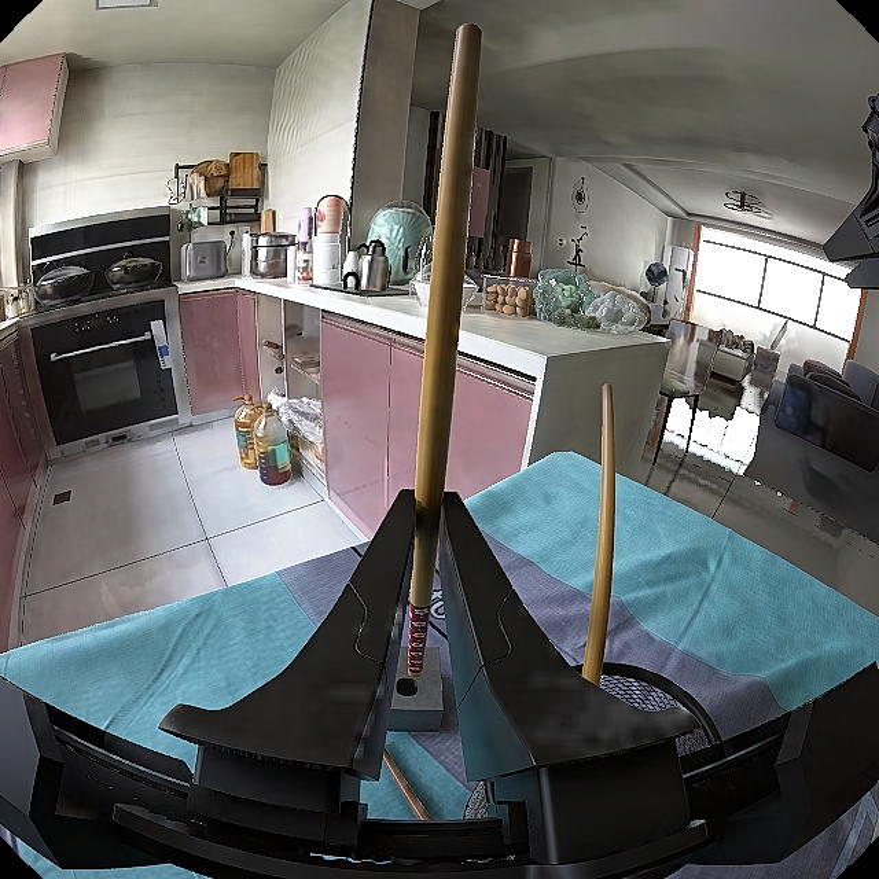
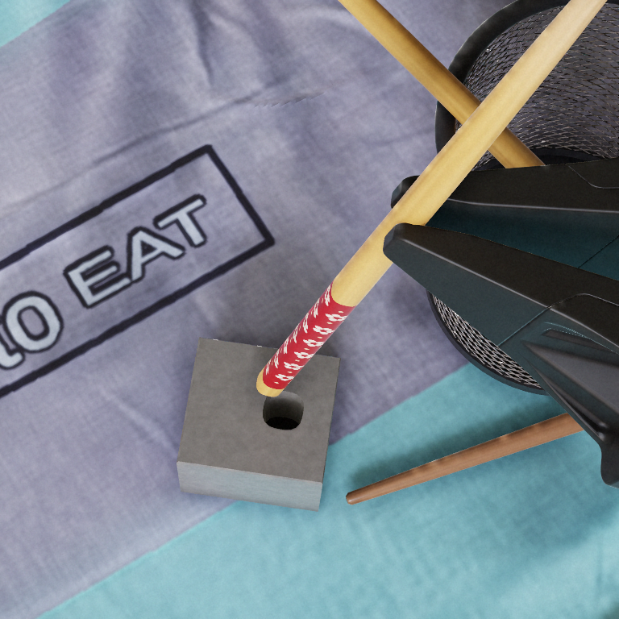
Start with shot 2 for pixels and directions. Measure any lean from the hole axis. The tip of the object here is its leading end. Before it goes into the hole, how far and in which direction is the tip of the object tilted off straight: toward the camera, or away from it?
2° away from the camera
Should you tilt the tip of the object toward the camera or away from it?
toward
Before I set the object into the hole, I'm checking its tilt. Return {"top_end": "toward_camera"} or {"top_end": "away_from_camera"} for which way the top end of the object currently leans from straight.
{"top_end": "toward_camera"}
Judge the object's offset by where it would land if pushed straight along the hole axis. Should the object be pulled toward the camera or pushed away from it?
pulled
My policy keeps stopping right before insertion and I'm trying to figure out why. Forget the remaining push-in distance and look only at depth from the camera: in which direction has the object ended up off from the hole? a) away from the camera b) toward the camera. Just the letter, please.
a
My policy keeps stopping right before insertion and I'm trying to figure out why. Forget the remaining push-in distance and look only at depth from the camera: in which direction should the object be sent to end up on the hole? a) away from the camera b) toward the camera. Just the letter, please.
b
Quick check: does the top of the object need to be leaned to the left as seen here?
Yes.
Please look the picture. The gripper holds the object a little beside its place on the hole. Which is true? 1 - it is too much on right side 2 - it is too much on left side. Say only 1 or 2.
2
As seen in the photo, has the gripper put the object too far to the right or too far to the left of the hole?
It has put it too far to the left.
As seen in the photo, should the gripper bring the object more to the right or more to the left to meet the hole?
It should bring it more to the right.
